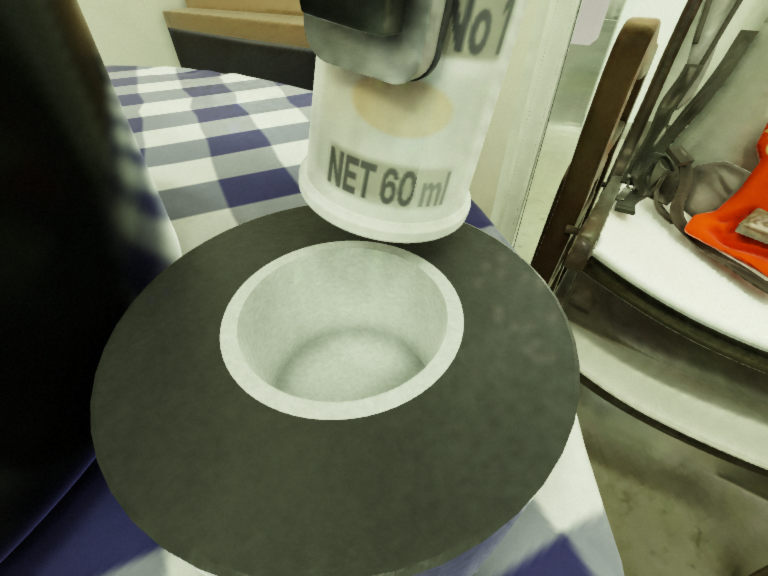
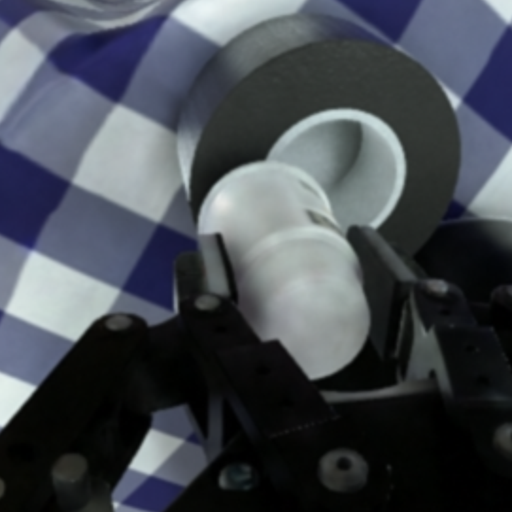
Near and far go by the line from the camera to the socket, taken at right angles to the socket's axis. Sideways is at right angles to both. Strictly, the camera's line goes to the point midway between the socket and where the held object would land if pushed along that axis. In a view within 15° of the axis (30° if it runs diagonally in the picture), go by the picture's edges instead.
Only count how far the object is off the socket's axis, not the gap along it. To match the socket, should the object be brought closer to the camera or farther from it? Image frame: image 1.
Closer
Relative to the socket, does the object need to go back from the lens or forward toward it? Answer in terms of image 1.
Forward toward the lens, 28 mm.
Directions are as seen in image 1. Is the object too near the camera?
No
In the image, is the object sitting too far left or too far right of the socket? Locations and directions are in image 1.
Right
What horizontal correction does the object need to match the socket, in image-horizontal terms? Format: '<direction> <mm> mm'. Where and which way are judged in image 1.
left 12 mm
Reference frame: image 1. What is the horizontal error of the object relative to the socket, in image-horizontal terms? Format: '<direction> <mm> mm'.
right 12 mm
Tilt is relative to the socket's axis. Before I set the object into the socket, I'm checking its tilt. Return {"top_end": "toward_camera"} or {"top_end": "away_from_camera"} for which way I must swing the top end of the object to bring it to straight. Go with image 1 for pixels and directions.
{"top_end": "away_from_camera"}
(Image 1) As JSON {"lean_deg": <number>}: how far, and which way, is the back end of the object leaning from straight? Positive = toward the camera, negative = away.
{"lean_deg": 3.3}
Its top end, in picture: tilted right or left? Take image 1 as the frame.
right
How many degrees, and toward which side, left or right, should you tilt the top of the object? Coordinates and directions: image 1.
10.0 degrees, left
